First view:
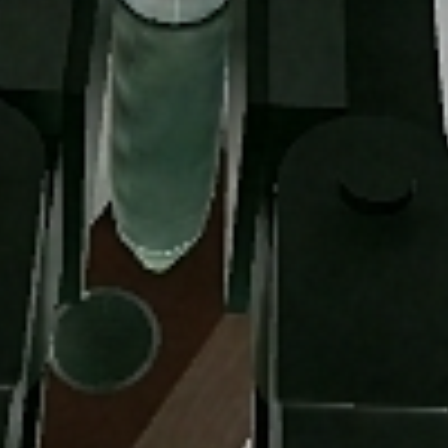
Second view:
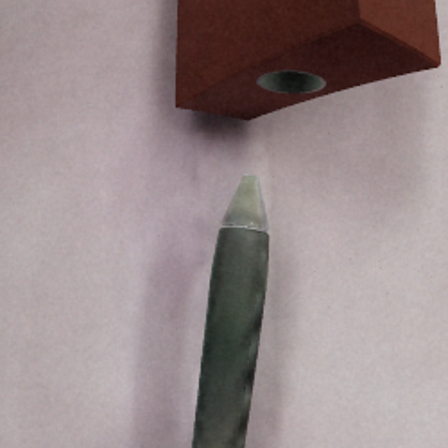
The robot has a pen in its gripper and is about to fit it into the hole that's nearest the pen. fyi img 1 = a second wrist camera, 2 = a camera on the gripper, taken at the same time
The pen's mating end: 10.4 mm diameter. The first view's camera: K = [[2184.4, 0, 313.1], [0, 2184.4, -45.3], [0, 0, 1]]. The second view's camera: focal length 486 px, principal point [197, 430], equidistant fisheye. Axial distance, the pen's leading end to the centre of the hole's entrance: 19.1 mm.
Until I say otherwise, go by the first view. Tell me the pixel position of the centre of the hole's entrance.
[102, 339]
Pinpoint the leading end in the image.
[157, 258]
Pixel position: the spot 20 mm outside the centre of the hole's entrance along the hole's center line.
[86, 256]
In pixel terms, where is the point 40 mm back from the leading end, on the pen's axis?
[168, 57]
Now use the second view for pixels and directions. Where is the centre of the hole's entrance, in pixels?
[291, 82]
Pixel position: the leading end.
[250, 175]
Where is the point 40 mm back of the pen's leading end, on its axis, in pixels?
[226, 387]
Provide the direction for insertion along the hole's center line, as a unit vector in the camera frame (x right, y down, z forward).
[0.01, -0.94, -0.34]
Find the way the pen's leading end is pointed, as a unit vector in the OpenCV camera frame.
[0.10, -0.94, -0.33]
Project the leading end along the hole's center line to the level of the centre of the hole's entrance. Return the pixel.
[251, 80]
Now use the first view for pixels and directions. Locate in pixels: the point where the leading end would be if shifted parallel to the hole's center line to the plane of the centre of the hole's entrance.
[168, 336]
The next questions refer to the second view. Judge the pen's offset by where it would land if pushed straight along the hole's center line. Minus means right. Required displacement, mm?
-7.3 mm
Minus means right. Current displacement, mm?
7.3 mm
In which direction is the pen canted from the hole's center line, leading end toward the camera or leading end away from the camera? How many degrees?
Away, 1°
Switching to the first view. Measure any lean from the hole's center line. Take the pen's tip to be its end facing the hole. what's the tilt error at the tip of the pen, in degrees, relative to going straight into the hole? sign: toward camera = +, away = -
-2°
